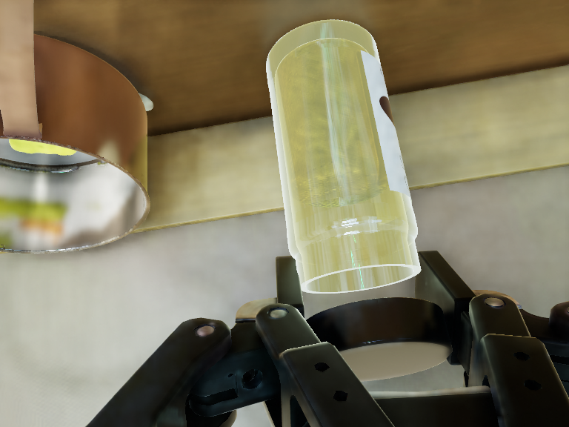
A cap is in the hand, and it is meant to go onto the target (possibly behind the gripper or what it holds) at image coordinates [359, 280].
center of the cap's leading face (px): x=369, y=324
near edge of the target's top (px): x=356, y=267
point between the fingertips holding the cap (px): x=355, y=279
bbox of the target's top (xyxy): [298, 263, 421, 293]
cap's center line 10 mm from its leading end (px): x=375, y=357
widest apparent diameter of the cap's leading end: 146 px
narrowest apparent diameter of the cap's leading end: 46 px
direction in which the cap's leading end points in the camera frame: [-0.08, -0.85, 0.53]

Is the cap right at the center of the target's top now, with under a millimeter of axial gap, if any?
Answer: no
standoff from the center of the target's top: 14 mm
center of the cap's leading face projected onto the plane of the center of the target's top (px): x=361, y=279

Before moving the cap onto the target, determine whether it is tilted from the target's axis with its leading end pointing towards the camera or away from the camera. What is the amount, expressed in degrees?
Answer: 12° away

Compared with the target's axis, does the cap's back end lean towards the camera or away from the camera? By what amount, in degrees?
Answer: 12° towards
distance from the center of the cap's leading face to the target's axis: 1 mm
